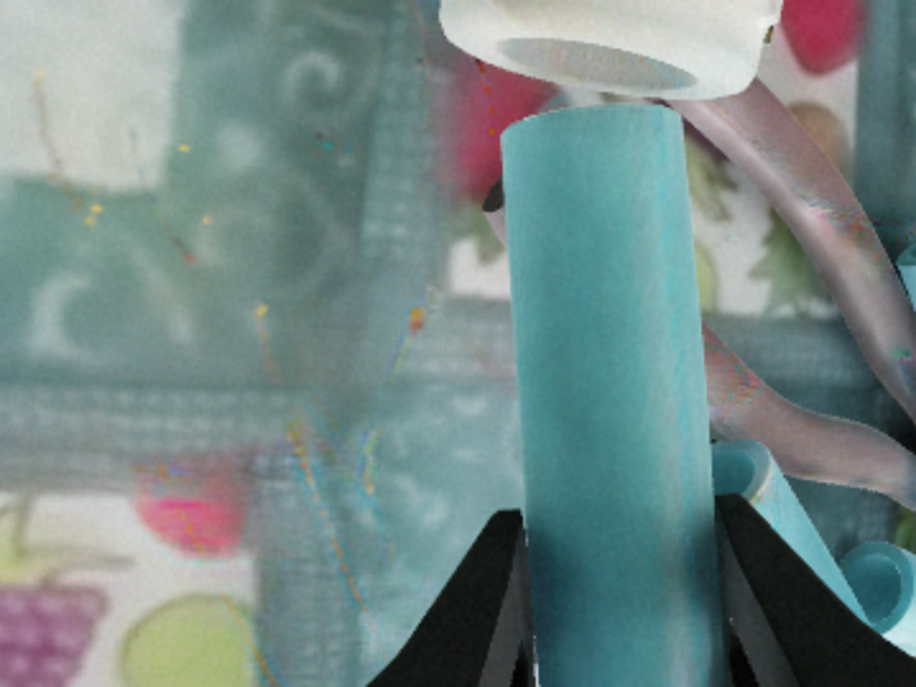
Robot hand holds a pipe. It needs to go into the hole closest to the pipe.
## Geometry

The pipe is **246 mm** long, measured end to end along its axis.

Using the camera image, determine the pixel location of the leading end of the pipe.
(590, 121)

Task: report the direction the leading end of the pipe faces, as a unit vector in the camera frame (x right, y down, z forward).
[-0.07, -0.99, 0.13]

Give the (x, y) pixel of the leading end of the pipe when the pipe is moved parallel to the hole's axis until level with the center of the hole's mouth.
(598, 76)

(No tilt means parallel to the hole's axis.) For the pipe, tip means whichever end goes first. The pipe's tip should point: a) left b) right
b

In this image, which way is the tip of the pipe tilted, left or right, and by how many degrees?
Left, 14 degrees

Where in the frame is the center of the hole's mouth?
(595, 65)

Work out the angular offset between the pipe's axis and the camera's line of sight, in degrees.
75

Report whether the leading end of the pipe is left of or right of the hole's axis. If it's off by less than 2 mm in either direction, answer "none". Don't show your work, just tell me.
none

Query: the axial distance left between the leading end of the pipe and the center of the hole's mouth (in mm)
5.3

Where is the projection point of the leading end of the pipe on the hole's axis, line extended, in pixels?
(587, 112)

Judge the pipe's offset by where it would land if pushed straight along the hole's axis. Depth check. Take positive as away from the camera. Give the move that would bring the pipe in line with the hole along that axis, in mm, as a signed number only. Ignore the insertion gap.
-6.2

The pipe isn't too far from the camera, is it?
Yes, it is.

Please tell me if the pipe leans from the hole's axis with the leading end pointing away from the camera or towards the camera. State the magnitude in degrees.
7 degrees away

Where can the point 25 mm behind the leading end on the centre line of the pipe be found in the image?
(607, 338)

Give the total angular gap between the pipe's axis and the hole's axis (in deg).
16
